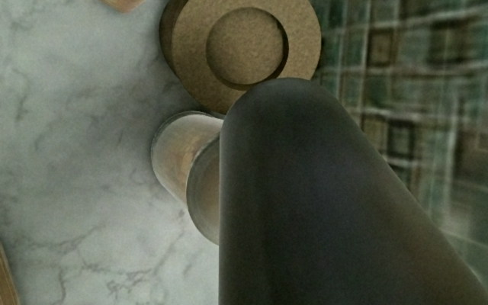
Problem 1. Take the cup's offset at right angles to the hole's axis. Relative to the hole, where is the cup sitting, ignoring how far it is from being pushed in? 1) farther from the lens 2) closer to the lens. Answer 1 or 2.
2

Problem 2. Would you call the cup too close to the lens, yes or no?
Yes

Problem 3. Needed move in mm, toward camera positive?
-15.0 mm
